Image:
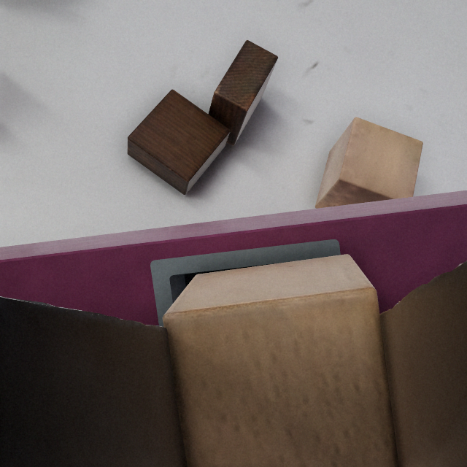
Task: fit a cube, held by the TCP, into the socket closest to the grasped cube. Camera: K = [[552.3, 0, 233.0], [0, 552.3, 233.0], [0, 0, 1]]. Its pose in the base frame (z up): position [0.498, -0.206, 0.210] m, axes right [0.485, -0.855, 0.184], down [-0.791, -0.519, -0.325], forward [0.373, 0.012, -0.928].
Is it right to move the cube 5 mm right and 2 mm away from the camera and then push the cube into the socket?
No. That move goes the wrong way. Move the cube 5 mm left and 2 mm away from the camera. Then push it straight in.

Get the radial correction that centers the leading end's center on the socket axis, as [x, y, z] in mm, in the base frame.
[-4.1, 3.7, -2.3]

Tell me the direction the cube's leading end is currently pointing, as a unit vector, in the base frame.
[0.51, 0.00, -0.86]

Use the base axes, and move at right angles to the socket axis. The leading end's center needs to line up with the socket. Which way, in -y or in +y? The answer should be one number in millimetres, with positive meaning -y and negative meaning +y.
-4

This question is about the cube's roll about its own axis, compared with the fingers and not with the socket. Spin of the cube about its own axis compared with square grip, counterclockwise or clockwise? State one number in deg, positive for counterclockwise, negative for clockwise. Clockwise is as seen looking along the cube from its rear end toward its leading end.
1

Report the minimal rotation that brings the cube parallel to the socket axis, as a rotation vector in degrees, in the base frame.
[0, 1, 0]

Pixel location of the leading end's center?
[282, 338]

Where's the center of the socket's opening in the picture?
[254, 341]

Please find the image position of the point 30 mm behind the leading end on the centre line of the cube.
[281, 403]

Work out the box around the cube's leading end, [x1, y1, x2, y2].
[194, 252, 369, 419]

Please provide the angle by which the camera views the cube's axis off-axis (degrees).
18°

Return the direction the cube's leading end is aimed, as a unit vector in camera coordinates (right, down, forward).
[0.09, -0.12, 0.99]

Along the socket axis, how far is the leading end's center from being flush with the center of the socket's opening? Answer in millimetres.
5 mm

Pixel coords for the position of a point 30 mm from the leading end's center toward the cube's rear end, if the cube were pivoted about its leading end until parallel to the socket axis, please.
[283, 401]

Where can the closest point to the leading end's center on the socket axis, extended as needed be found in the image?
[253, 348]

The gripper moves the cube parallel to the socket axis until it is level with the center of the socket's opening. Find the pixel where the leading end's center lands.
[281, 331]

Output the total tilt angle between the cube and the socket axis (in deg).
1°
